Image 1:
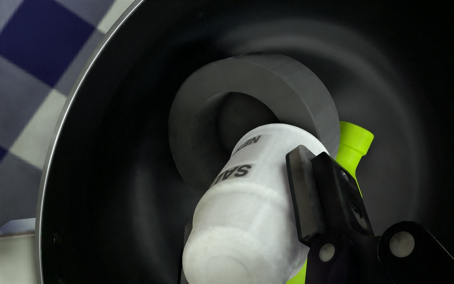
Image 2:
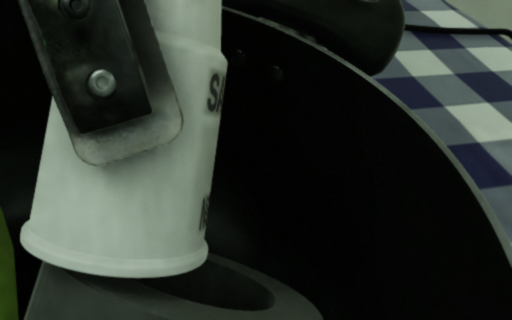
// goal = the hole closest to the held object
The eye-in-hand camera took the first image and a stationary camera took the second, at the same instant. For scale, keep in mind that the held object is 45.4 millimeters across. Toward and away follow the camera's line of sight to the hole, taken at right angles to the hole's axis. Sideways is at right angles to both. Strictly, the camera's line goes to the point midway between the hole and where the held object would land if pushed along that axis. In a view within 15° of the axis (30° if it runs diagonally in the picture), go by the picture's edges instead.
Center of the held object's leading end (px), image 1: x=280, y=173
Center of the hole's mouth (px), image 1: x=236, y=146
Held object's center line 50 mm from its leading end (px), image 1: x=247, y=237
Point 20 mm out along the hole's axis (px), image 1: x=214, y=160
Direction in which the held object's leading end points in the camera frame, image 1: [0.33, -0.34, 0.88]
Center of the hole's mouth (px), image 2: x=191, y=274
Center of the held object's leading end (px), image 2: x=118, y=243
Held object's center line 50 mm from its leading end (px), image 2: x=149, y=46
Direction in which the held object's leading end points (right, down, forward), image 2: [-0.18, 0.98, 0.10]
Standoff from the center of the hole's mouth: 5.7 mm
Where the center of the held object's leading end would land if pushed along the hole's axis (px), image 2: x=111, y=265
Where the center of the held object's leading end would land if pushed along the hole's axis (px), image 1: x=285, y=169

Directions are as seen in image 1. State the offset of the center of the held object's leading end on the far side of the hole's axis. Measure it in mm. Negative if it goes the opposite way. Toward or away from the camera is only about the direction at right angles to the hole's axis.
-13.0

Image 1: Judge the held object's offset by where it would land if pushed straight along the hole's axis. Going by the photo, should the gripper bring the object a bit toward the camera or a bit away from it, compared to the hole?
A bit away from the camera, 13.0 mm.

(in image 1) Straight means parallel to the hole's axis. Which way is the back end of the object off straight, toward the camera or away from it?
Toward the camera, by 6°.

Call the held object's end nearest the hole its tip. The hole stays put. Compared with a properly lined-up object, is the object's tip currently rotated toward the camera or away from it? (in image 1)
The tip is rotated 6° away from the camera.

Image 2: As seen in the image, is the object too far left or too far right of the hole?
Too far left

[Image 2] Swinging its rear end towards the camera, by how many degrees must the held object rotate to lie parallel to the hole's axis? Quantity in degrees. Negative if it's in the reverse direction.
-6

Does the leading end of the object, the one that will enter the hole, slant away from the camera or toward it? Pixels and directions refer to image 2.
away
